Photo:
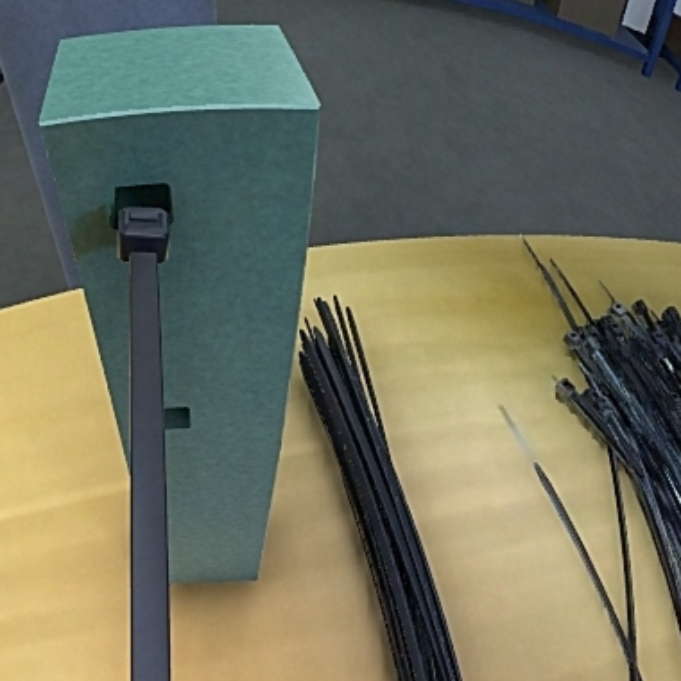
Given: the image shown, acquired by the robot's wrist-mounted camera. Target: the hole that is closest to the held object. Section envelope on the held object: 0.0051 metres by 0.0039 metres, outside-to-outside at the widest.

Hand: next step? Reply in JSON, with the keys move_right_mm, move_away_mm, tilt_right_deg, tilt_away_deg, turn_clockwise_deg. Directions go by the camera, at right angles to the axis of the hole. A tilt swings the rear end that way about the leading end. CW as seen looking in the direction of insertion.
{"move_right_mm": -0.4, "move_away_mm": 0.0, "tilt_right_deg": -1, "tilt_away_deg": -1, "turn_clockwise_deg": -10}

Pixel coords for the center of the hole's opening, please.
x=139, y=206

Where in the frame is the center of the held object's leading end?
x=142, y=219

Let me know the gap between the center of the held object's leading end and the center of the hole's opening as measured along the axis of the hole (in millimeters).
2.5 mm

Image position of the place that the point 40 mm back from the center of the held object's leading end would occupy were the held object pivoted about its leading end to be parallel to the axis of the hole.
x=144, y=570

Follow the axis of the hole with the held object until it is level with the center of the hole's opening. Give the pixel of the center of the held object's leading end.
x=142, y=206
